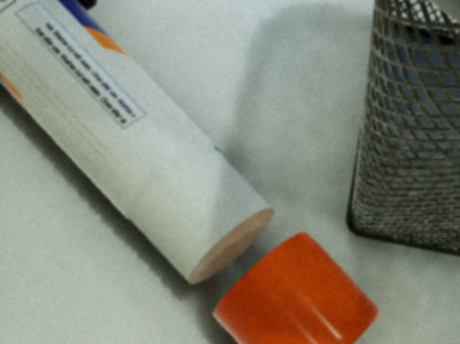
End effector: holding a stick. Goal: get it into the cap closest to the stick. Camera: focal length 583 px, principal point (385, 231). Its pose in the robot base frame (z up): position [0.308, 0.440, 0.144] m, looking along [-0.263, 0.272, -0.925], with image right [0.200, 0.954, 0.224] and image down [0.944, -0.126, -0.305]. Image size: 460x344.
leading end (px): (232, 246)
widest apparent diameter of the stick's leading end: 112 px
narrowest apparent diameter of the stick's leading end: 25 px
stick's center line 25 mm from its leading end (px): (159, 168)
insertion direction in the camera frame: [0.69, 0.72, -0.07]
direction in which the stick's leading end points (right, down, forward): [0.69, 0.72, -0.07]
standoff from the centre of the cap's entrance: 9.3 mm
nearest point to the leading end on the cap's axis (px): (233, 243)
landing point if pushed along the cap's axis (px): (260, 275)
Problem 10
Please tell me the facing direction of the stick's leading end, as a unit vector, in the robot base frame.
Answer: [0.83, 0.55, 0.00]
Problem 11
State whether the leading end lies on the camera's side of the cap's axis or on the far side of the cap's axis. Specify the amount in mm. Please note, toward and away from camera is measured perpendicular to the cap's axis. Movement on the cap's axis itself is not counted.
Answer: 1.6 mm to the far side
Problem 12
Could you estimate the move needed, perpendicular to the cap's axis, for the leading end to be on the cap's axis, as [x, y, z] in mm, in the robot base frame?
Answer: [-0.1, 0.2, 1.7]
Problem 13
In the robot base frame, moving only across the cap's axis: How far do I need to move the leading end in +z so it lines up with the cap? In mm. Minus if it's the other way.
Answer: 1.7
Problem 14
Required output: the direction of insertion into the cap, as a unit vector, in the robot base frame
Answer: [0.84, 0.55, 0.00]
